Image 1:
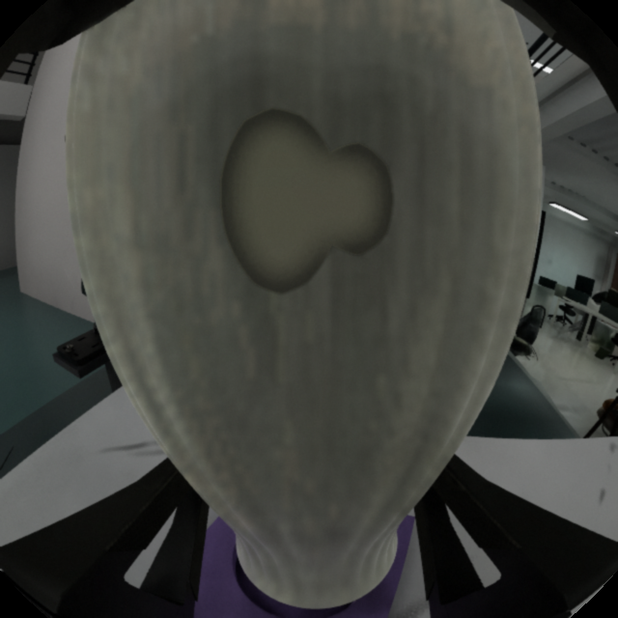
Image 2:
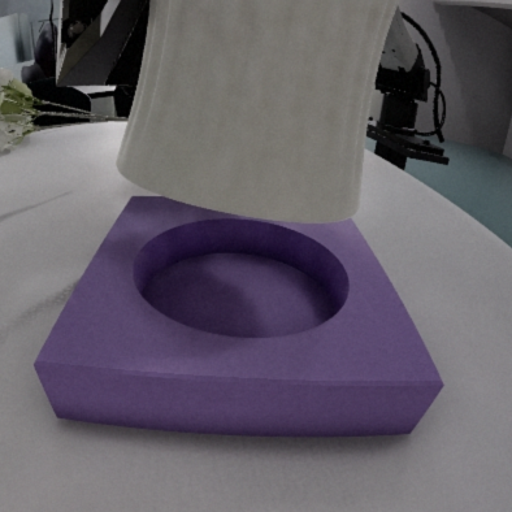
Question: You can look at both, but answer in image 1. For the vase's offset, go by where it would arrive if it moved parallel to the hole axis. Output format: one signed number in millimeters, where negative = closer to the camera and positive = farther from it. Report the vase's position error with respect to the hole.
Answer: 1
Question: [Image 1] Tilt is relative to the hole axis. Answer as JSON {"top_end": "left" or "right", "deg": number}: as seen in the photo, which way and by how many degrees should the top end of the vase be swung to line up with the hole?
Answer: {"top_end": "right", "deg": 7}
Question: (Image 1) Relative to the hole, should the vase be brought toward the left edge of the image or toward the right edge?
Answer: It should be brought toward the left edge.
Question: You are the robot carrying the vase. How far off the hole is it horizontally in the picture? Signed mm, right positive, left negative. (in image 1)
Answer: +4 mm
